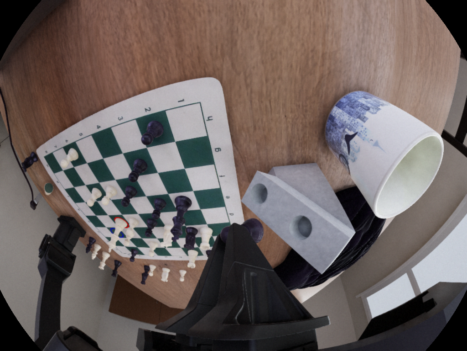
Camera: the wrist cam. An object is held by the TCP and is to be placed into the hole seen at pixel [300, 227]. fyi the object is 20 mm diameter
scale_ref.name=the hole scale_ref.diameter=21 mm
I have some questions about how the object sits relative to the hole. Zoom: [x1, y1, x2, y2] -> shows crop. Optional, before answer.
[220, 160, 370, 310]
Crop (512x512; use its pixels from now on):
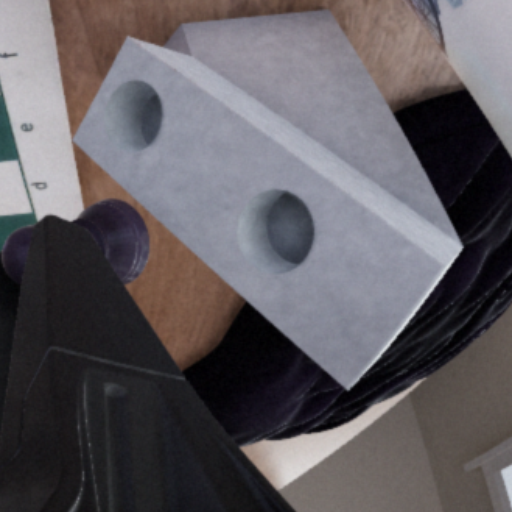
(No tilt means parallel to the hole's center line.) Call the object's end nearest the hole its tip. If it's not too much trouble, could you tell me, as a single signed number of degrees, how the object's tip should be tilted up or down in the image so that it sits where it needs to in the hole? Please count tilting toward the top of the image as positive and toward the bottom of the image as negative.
-3°
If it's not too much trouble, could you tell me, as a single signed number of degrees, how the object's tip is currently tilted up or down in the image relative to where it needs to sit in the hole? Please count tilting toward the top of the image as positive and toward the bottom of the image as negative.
+3°
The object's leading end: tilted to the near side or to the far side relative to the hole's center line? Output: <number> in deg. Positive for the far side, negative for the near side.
0
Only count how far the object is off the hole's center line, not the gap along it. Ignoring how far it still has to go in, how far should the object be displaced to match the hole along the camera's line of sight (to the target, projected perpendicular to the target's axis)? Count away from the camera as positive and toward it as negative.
-25 mm
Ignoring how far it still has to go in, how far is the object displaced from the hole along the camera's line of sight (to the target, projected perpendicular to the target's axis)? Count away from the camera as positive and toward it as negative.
+25 mm
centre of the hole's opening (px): (274, 231)
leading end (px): (113, 242)
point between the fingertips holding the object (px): (40, 245)
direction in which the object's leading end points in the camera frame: [0.69, 0.12, 0.71]
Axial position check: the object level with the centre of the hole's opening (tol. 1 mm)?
no
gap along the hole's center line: 33 mm
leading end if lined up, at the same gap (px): (211, 244)
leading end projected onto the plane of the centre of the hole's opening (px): (188, 233)
